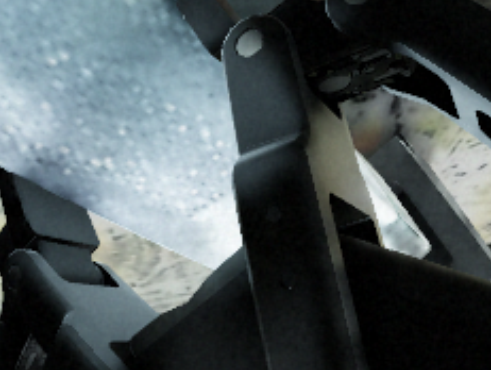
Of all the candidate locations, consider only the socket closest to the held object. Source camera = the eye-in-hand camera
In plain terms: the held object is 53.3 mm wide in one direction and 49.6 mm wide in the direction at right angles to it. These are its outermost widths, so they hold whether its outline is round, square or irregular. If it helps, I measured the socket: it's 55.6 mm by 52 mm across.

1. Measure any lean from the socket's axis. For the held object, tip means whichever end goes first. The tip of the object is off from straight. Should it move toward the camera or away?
away
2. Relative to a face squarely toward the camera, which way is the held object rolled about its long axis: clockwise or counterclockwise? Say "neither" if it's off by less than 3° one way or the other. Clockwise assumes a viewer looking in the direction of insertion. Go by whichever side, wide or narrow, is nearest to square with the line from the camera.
Clockwise
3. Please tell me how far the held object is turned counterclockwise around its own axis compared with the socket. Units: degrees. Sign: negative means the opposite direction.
+1
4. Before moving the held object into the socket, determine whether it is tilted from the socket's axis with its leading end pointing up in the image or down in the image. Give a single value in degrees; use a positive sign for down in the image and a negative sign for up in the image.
+8
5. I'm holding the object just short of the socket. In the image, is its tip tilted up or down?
Down
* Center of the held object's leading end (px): (356, 244)
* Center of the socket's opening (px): (380, 253)
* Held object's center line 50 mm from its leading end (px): (299, 202)
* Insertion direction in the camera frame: [0.51, 0.25, 0.83]
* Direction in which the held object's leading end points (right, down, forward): [0.50, 0.39, 0.77]
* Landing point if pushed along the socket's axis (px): (379, 252)
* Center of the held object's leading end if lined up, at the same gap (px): (357, 245)
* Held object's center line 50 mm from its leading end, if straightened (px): (298, 221)
